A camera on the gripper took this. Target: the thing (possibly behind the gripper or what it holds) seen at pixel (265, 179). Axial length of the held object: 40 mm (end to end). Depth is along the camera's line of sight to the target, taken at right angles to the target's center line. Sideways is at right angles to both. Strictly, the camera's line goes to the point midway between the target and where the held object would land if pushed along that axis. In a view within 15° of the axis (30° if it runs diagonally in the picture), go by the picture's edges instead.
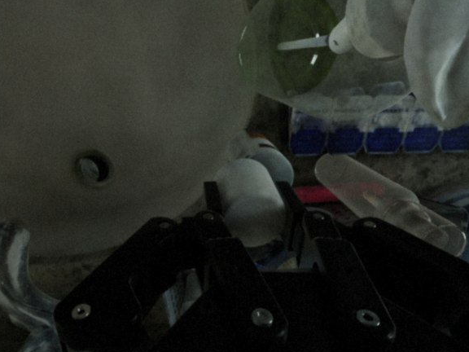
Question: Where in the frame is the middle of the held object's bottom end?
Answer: (241, 184)

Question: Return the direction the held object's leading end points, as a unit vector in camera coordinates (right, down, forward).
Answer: [0.02, -0.48, 0.88]

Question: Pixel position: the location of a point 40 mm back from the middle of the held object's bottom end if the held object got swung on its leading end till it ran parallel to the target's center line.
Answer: (251, 214)

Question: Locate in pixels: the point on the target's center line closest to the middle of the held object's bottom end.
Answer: (266, 182)

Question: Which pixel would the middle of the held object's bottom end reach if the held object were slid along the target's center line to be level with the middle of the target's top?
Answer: (240, 182)

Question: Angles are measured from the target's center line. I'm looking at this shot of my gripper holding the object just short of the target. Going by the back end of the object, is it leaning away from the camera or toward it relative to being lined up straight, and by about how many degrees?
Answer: Away from the camera, 6°

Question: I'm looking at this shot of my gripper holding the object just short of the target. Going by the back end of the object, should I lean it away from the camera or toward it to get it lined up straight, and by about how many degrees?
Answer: Toward the camera, 6°
